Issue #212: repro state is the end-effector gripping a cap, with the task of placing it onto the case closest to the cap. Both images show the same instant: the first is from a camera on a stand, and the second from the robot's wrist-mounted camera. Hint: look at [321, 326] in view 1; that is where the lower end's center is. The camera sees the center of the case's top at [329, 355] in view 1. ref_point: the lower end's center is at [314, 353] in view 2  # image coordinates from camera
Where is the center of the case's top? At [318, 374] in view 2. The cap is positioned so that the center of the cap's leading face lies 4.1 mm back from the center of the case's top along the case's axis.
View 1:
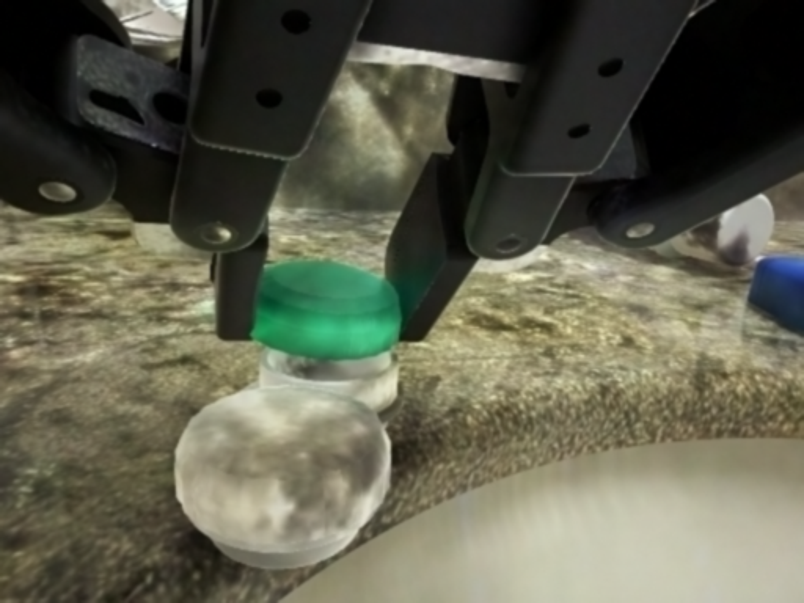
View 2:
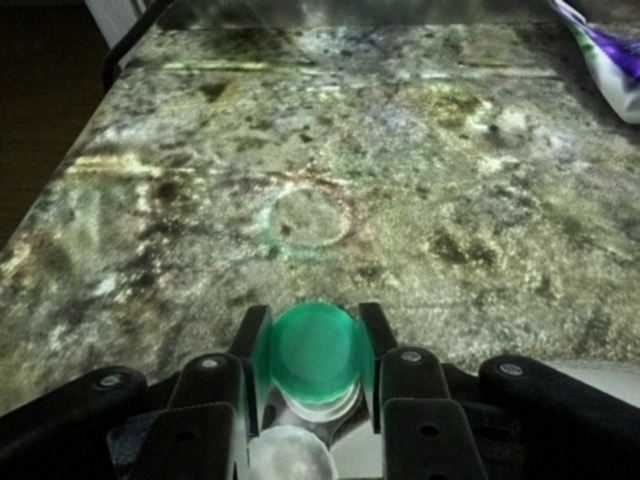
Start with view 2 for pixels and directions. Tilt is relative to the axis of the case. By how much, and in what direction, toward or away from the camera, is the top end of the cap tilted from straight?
5° toward the camera
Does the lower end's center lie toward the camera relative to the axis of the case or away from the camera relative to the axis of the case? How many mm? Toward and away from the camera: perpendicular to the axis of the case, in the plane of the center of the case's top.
5.8 mm away
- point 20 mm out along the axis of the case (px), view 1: [331, 256]
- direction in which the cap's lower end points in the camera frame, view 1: [-0.15, 0.93, 0.34]
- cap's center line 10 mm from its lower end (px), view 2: [314, 344]
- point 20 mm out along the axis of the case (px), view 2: [313, 354]
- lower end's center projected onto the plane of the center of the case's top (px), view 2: [315, 357]
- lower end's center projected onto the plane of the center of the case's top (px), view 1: [320, 345]
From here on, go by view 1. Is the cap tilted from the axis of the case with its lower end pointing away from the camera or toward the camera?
away
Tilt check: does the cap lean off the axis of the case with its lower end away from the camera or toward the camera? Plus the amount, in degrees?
3° away
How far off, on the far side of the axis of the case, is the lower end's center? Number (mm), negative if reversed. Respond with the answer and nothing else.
5.5
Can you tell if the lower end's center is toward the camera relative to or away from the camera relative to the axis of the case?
away
